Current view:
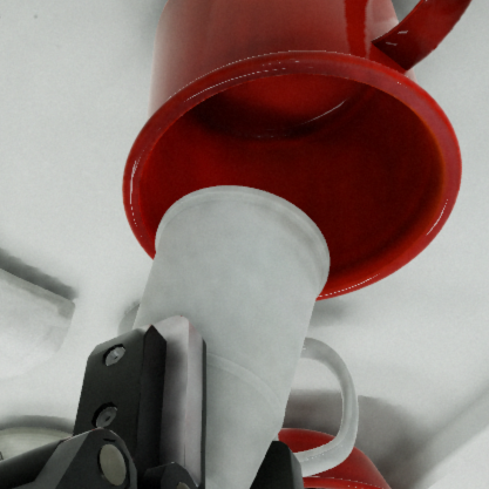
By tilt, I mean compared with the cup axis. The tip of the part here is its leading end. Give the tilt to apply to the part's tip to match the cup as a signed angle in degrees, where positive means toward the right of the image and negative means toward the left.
-13°

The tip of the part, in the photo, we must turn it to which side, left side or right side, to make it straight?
left

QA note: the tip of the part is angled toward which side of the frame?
Right

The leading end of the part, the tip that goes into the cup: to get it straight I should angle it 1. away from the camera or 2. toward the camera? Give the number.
2

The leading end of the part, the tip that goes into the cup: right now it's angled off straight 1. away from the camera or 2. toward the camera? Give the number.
1

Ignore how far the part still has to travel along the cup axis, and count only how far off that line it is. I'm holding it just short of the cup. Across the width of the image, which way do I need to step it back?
To the right.

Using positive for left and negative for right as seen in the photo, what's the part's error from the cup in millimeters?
+12.8 mm

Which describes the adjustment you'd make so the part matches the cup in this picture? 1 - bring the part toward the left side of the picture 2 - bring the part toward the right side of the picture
2
